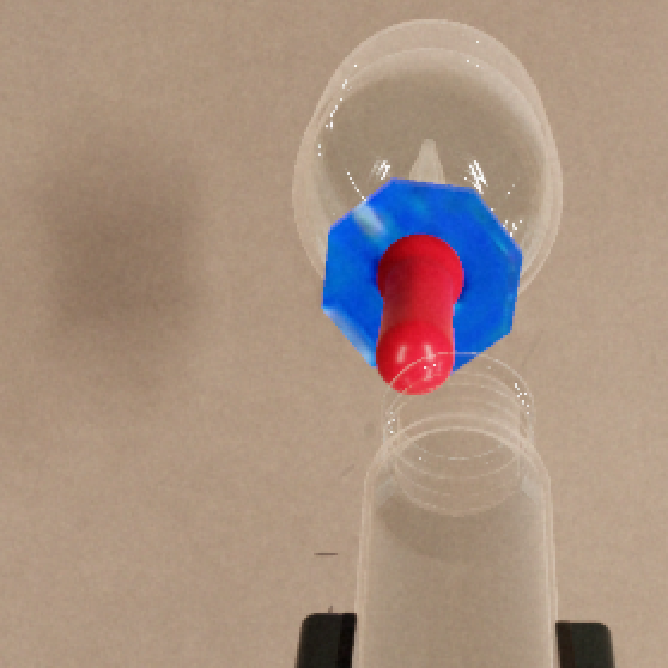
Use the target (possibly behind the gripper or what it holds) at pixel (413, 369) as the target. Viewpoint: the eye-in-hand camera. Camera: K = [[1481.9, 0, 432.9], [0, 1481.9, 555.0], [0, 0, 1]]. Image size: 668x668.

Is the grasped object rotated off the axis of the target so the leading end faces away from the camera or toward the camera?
toward
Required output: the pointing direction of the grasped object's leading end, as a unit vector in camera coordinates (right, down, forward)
[0.02, -0.70, 0.71]
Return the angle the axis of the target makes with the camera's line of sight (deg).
23°
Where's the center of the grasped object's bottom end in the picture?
[458, 409]
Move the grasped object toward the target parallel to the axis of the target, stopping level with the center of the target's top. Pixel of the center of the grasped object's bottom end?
[458, 380]
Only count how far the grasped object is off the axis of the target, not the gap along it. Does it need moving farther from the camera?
No.
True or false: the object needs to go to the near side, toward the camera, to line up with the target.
True
